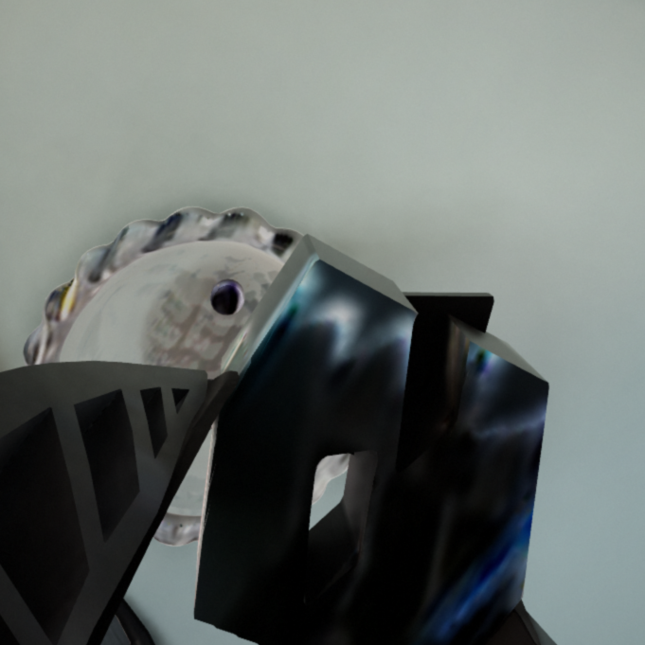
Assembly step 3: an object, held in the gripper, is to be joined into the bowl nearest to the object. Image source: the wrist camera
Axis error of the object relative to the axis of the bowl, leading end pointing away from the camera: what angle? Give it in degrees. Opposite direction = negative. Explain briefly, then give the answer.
If it were straight, the object would be seen about 23° from end-on
It's seen about 22° from end-on
Its rear end leans 23 - 22 = 1° toward the camera, so its leading end points away from the camera
Final answer: 1

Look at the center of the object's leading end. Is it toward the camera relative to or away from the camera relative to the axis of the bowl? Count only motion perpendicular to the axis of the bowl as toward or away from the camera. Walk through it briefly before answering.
Leading end at (359, 447), bowl at (203, 386)
Gap along the axis ≈ 100.2 mm
Pushed straight in, it lands at (310, 295)
Its miss has a component of 86.7 px toward the camera
Scale that way ≈ 3.8 px/mm
Offset = 86.7 / 3.8 = 22.8 mm
Final answer: toward

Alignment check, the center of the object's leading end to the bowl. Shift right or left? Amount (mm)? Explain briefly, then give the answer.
Leading end at (359, 447), bowl at (203, 386)
Gap along the axis ≈ 100.2 mm
Pushed straight in, it lands at (310, 295)
Its miss has a component of 110.9 px right
Scale that way ≈ 3.96 px/mm
Offset = 110.9 / 3.96 = 28.0 mm
Final answer: left, 28.0 mm

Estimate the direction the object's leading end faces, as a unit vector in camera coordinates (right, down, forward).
[-0.10, -0.21, 0.97]

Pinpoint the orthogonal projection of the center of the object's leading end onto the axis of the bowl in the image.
(169, 605)
